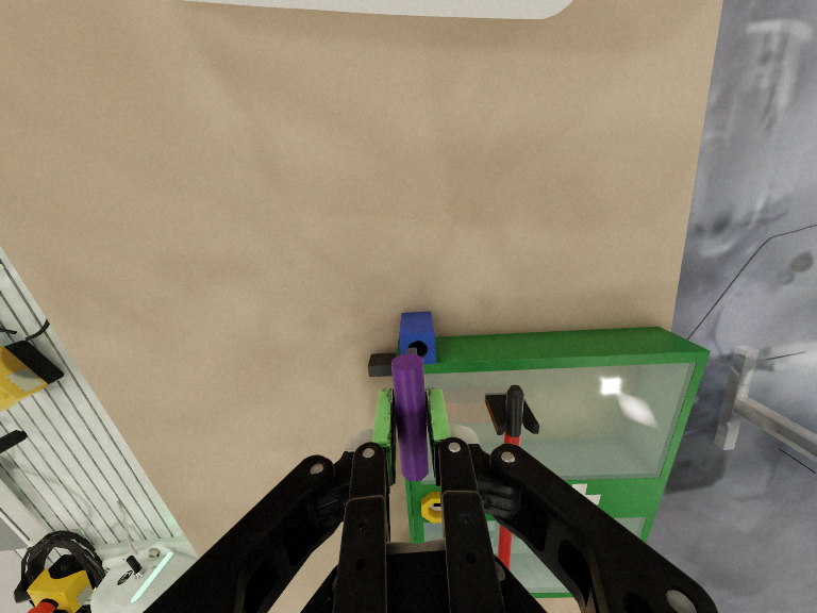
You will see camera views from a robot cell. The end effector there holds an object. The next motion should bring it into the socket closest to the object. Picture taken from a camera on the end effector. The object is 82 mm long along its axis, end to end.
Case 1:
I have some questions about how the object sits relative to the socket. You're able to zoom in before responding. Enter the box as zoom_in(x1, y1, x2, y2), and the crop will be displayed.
zoom_in(330, 280, 440, 390)
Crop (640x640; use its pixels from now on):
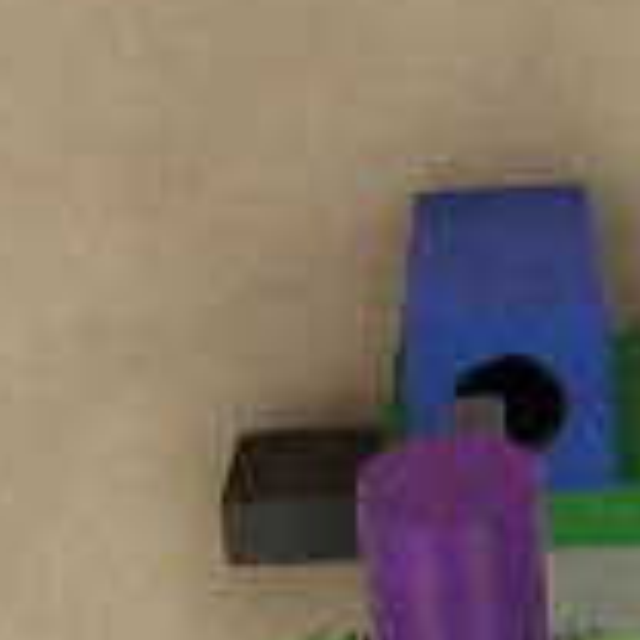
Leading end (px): (474, 416)
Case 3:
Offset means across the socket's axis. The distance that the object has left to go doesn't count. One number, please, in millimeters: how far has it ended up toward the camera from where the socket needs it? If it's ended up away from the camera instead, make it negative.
+2.7 mm
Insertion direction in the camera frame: [0.02, -0.33, 0.94]
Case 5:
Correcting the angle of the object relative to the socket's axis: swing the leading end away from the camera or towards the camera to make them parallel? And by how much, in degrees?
0 deg
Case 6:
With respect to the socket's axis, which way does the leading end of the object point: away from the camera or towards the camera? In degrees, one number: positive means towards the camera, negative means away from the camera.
0
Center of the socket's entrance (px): (509, 407)
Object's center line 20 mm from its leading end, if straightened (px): (473, 497)
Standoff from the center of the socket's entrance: 7.4 mm
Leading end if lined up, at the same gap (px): (509, 434)
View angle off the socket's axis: 28 deg
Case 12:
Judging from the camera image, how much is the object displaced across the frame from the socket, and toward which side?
4.7 mm toward the left
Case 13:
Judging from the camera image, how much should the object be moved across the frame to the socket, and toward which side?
4.7 mm toward the right
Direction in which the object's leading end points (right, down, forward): [0.01, -0.32, 0.95]
